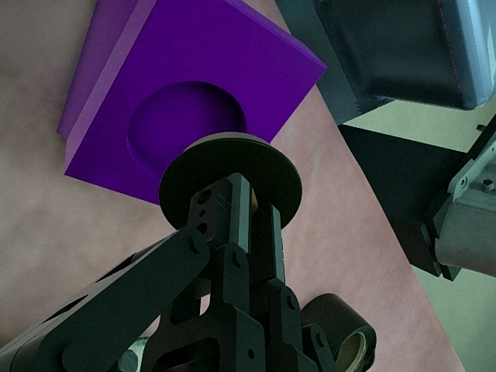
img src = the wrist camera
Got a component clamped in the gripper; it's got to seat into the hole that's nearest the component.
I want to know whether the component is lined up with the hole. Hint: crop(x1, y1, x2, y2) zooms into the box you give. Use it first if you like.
crop(0, 0, 290, 290)
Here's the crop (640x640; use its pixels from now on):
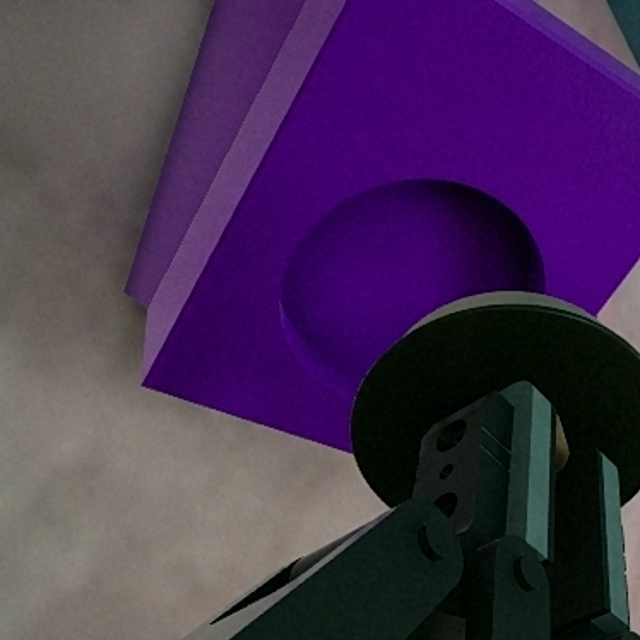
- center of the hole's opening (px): x=417, y=303
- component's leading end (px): x=508, y=394
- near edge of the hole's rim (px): x=372, y=187
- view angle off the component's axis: 38.9°
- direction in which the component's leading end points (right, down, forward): [-0.07, -0.64, 0.77]
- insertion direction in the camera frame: [-0.27, -0.61, 0.74]
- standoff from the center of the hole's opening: 39 mm
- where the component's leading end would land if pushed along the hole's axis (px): x=468, y=295
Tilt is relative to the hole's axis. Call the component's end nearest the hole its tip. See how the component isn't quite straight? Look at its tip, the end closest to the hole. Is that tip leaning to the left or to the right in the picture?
Right
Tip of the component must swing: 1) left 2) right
1
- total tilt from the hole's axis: 12.0°
